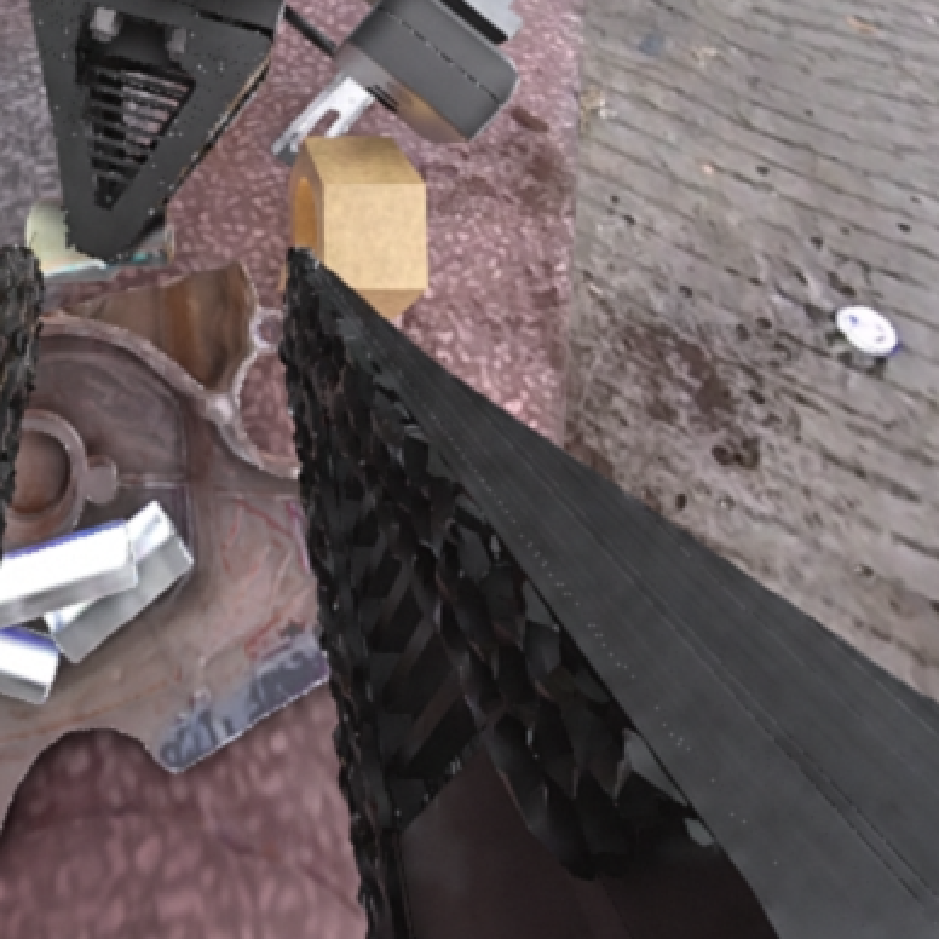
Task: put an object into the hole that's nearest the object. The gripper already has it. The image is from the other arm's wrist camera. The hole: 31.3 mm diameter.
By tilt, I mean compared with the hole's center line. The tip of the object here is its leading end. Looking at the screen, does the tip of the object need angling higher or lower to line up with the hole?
Lower

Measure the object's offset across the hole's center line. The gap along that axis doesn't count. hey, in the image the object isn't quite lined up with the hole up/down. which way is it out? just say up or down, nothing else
down

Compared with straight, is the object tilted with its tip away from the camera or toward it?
It's tilted with its tip toward the camera.

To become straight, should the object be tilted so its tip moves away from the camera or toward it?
It should be tilted so its tip moves away from the camera.

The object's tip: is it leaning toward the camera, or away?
toward
